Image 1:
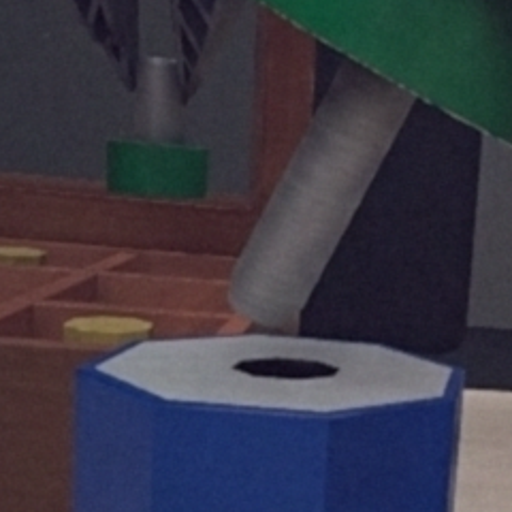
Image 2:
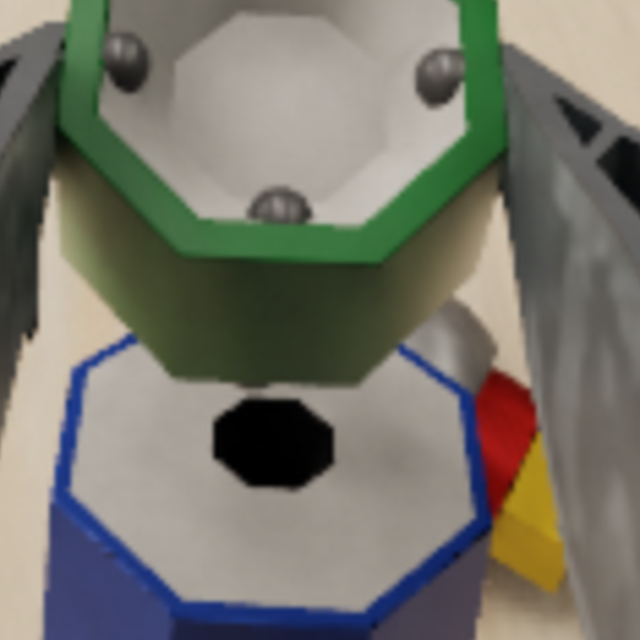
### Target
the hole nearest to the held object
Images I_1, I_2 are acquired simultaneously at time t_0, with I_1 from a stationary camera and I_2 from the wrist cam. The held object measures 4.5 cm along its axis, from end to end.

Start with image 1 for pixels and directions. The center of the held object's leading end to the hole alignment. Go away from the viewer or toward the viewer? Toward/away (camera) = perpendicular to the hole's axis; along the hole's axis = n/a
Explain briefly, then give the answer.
Image 1: leading end at [254, 314], hole at [287, 368]
Image 2: leading end at [252, 359], hole at [274, 441]
Let g be the gap along the axis, d the offset away from image 1's camera, and s the offset to the right in image 1
s ≈ -3.4 mm
In image 1 it looks 5.2 mm out along the axis: 0.98 g + 0.22 d = 5.2
In image 2 it looks -2.7 mm across the axis (right is positive): 0.96 d + 0.29 s = -2.7
Solving: g = 5.7 mm, d = -1.8 mm
So: Away

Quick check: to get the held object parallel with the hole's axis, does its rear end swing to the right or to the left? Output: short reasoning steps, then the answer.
Leading end at [254, 314]
30 mm back along its center line: [395, 51]
If it were straight, that would be at [268, 8]
The difference has a component of 128.1 px to the right
At about 10.88 px/mm, that's 128.1 / 10.88 = 11.8 mm
Its rear end leans asin(11.8 / 30) = 23° that way, so its leading end points to the left
So: Left

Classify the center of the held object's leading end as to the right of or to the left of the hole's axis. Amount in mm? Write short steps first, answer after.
Leading end at [254, 314], hole at [287, 368]
Gap along the axis ≈ 5.8 mm
Pushed straight in, it lands at [251, 370]
Its miss has a component of 35.3 px to the left
Scale that way ≈ 10.29 px/mm
Offset = 35.3 / 10.29 = 3.4 mm
So: Left, 3.4 mm
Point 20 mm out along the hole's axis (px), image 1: [297, 175]
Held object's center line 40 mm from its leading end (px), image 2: [280, 96]
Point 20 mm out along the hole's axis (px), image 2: [296, 244]
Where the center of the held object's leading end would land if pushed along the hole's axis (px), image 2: [246, 413]
